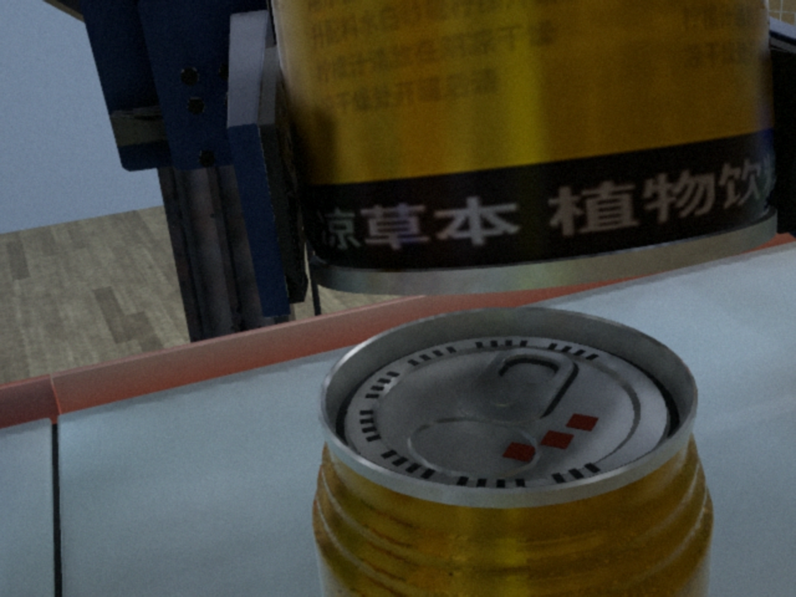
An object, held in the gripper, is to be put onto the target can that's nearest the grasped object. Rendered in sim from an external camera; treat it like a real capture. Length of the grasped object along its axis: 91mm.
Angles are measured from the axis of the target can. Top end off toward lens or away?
away
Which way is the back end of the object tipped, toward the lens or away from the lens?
Away from the lens
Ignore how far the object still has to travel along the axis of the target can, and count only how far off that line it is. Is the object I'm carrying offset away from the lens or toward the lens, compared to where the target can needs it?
It's offset toward the lens.
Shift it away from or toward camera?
Away
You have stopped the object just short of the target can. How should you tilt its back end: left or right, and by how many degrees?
Right, 4°
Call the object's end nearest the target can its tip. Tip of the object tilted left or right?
Right
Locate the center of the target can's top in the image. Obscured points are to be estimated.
[501, 380]
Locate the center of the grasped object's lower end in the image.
[535, 248]
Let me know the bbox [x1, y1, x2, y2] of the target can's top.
[317, 305, 699, 491]
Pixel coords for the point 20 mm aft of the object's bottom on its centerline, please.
[521, 109]
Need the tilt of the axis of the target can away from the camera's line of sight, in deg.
61
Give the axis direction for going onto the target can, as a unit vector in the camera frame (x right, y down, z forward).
[0.08, 0.92, 0.39]
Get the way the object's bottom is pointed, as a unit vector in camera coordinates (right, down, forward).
[0.12, 0.98, 0.17]
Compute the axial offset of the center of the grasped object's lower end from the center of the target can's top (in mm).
22.5
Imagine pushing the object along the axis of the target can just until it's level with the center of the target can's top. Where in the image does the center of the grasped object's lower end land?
[538, 384]
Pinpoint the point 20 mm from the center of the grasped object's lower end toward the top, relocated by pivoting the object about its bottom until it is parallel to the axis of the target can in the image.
[531, 111]
